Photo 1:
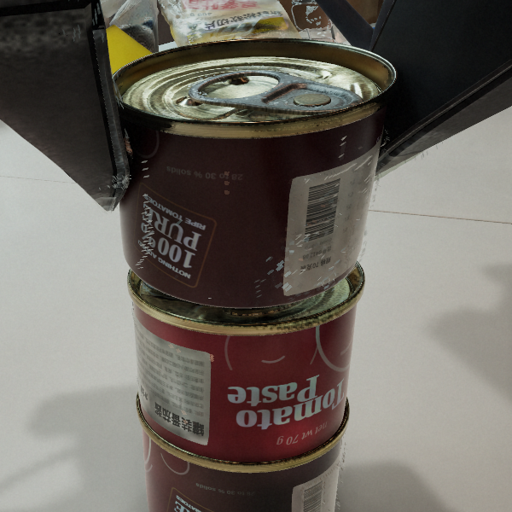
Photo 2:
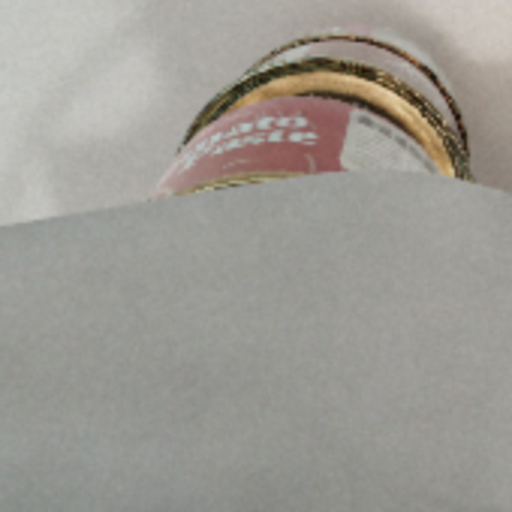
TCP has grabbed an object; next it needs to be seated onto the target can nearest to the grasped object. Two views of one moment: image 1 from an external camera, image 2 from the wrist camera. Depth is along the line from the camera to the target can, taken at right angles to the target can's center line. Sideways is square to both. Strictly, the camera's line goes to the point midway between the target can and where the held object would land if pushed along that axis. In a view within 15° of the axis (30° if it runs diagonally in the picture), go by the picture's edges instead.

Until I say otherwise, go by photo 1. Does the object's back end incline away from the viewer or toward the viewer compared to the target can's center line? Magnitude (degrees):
Toward, 8 degrees

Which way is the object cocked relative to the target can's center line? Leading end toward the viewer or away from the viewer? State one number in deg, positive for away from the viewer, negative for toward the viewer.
8
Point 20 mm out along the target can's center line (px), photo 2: x=306, y=251

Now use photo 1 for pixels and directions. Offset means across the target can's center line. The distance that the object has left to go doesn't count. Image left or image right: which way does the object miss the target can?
Image left

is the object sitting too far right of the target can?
no

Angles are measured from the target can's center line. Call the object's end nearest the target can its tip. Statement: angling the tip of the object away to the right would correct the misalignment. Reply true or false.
true
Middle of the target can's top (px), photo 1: x=241, y=269
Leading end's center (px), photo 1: x=238, y=249
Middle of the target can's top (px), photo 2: x=319, y=216
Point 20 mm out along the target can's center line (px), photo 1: x=242, y=187
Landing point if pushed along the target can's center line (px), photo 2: x=314, y=231
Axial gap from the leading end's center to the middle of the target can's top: 7 mm
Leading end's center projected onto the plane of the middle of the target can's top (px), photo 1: x=238, y=275
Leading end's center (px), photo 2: x=310, y=242

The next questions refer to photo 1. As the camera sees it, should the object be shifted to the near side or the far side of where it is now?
the far side

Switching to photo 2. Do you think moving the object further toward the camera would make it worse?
No

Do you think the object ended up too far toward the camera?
No
